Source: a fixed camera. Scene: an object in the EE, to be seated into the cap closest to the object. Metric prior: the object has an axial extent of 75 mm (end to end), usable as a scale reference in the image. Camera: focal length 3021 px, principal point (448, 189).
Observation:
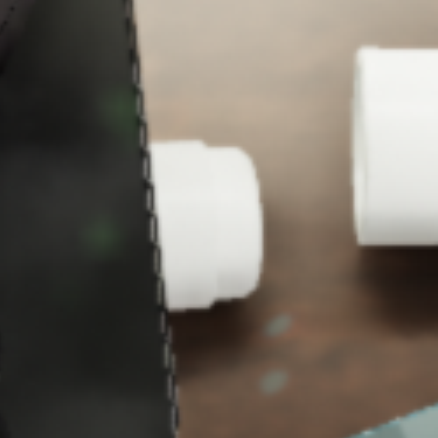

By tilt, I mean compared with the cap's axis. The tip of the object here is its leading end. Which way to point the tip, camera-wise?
Toward the camera.
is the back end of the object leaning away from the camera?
no
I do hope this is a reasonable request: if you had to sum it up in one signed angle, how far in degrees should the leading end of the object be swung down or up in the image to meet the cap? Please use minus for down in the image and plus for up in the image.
-3°
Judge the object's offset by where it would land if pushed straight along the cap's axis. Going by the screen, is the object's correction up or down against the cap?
The correction is up on the screen.
